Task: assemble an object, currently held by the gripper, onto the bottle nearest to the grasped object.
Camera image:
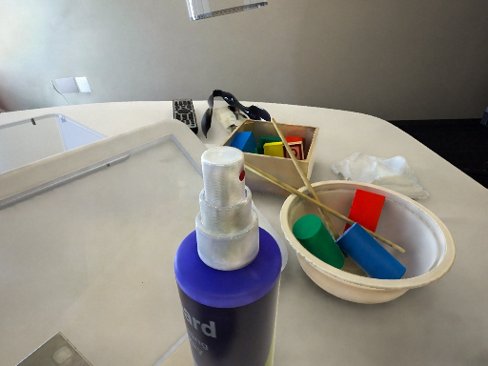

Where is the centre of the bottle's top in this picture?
[222, 154]
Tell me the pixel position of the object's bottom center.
[228, 13]
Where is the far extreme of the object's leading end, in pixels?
[228, 14]
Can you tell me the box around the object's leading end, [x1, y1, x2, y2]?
[190, 4, 268, 20]
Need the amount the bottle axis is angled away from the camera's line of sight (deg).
63.6
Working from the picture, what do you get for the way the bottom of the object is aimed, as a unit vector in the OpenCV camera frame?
[0.17, 0.86, 0.49]
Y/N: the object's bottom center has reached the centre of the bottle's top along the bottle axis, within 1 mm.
No
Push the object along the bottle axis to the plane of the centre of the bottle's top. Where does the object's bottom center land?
[232, 152]
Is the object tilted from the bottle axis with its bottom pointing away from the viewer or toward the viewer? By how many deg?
3.1° toward
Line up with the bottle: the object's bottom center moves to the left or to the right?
Left
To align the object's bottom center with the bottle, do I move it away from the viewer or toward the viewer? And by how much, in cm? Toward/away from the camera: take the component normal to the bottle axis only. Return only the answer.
0.11 cm toward
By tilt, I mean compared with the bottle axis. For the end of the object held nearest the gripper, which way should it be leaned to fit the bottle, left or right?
right
